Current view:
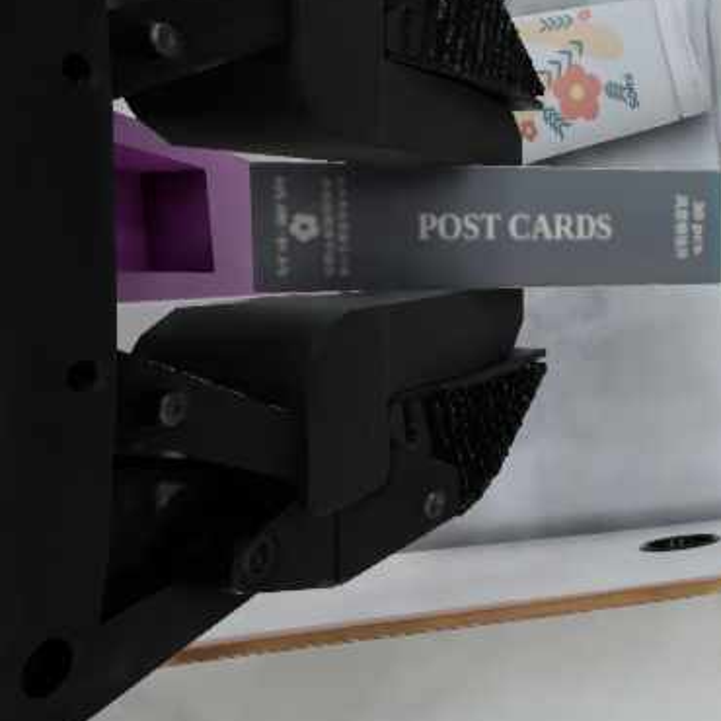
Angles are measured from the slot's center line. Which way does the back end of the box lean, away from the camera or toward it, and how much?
Away from the camera, 7.7 degrees.

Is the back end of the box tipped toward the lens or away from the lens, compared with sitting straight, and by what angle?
Away from the lens, 7.7°

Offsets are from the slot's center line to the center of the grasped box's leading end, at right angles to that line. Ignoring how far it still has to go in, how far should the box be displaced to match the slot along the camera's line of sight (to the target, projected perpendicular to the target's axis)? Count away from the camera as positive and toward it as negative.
+7.9 mm

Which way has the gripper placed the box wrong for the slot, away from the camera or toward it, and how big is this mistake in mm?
Toward the camera, 7.9 mm.

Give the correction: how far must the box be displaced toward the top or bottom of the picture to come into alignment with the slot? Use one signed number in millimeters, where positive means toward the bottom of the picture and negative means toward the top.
-4.9 mm

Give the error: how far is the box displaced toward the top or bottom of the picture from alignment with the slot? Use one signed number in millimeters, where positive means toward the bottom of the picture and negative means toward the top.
+4.9 mm

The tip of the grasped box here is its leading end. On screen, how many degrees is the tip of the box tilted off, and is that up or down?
4.5°, up

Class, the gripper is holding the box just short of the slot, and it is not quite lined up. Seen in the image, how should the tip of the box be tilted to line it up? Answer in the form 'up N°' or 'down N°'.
down 4.5°

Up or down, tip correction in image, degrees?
Down 4.5°
